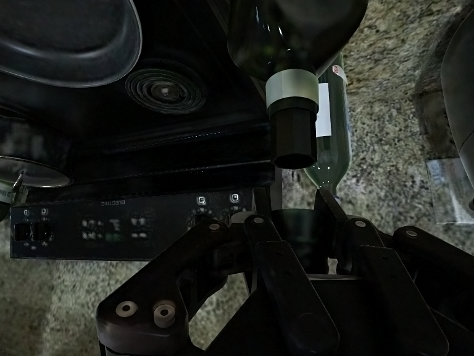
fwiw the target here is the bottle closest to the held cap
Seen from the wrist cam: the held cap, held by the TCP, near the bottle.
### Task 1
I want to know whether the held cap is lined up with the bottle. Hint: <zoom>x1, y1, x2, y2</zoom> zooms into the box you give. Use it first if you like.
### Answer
<zoom>210, 100, 380, 270</zoom>
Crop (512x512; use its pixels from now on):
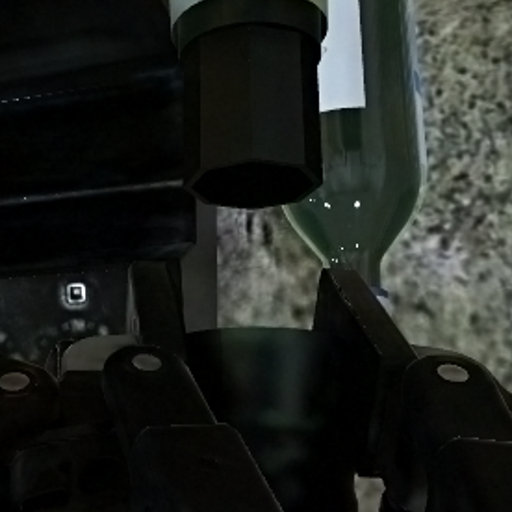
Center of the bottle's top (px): (251, 185)
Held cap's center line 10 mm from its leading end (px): (256, 404)
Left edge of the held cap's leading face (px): (166, 346)
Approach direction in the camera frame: [0.04, -0.95, 0.32]
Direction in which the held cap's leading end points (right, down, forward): [0.03, -0.95, 0.32]
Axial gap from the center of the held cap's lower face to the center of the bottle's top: 30.3 mm
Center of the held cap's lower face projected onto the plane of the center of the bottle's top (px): (251, 182)
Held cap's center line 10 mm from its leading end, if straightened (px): (256, 404)
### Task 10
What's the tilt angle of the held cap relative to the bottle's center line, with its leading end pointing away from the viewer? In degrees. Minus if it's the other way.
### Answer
0
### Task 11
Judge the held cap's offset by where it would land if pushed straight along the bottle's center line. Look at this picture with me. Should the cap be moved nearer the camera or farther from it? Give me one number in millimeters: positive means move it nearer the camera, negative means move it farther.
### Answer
-1.7 mm
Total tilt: 1 deg
